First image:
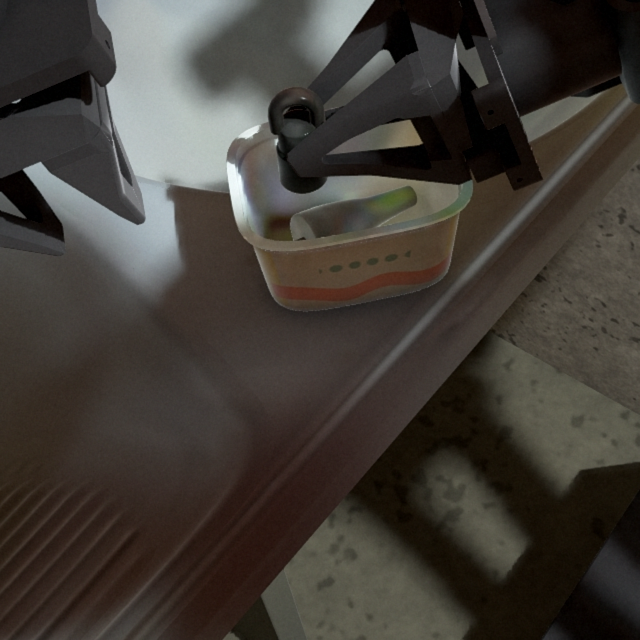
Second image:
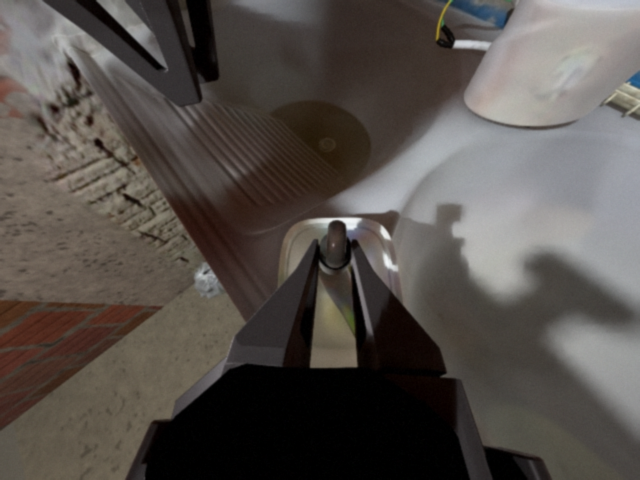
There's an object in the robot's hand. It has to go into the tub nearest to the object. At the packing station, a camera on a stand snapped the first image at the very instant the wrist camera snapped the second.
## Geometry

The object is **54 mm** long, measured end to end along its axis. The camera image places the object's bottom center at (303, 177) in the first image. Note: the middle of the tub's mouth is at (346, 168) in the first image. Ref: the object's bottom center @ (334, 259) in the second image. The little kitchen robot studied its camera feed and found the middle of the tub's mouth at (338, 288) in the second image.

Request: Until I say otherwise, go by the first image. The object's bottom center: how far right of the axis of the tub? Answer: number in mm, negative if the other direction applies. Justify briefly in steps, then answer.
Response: Bottom at (303, 177), tub at (346, 168)
Gap along the axis ≈ 2.3 mm
Pushed straight in, it lands at (304, 180)
Its miss has a component of 42.7 px left
Scale that way ≈ 2.05 px/mm
Offset = 42.7 / 2.05 = 20.8 mm
Final answer: -20.8
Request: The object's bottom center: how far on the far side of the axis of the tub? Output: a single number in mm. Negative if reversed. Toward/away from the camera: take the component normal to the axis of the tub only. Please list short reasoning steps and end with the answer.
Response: Bottom at (303, 177), tub at (346, 168)
Gap along the axis ≈ 2.3 mm
Pushed straight in, it lands at (304, 180)
Its miss has a component of 6.8 px towards the camera
Scale that way ≈ 1.46 px/mm
Offset = 6.8 / 1.46 = 4.7 mm
Final answer: -4.7
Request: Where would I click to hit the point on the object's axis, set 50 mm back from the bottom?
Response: (294, 96)
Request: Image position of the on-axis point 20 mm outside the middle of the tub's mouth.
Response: (343, 138)
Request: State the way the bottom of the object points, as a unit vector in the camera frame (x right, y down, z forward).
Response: [0.07, 0.58, 0.81]
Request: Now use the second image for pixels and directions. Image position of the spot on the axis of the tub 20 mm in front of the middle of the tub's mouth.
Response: (340, 285)
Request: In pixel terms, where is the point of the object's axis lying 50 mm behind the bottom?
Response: (336, 236)
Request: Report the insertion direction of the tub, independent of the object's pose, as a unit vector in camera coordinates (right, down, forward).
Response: [0.04, 0.35, 0.94]
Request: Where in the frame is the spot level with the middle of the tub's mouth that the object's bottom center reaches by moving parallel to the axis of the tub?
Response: (334, 260)
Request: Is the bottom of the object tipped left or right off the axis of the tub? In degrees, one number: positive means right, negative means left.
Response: 0
